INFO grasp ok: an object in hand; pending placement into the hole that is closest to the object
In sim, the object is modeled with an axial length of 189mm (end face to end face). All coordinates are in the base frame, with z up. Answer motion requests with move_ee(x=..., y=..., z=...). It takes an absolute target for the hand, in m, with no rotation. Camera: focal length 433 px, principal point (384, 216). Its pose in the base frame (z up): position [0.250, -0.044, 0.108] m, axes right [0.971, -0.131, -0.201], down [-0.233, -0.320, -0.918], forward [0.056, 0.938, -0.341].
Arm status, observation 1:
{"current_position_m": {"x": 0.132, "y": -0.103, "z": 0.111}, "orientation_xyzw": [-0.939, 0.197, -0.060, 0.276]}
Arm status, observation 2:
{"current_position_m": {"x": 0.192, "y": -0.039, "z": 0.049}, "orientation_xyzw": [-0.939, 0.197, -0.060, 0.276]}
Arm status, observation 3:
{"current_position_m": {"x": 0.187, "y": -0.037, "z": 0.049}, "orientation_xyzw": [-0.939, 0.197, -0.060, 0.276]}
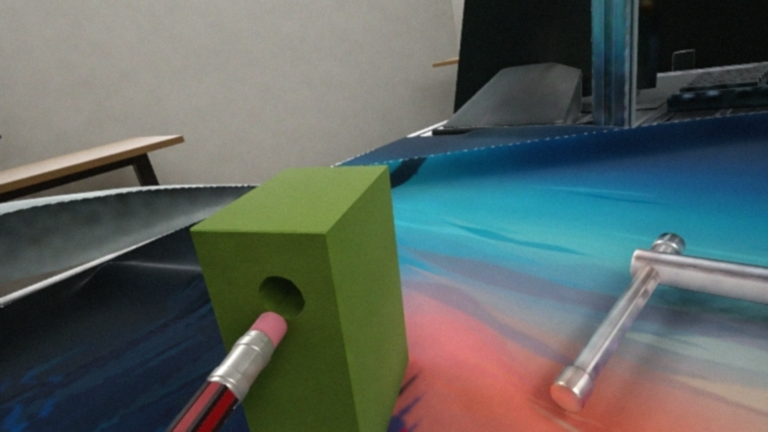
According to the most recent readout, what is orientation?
[-0.939, 0.197, -0.060, 0.276]
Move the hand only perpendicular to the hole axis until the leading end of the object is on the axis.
move_ee(x=0.190, y=-0.038, z=0.055)
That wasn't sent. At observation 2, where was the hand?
{"x": 0.192, "y": -0.039, "z": 0.049}
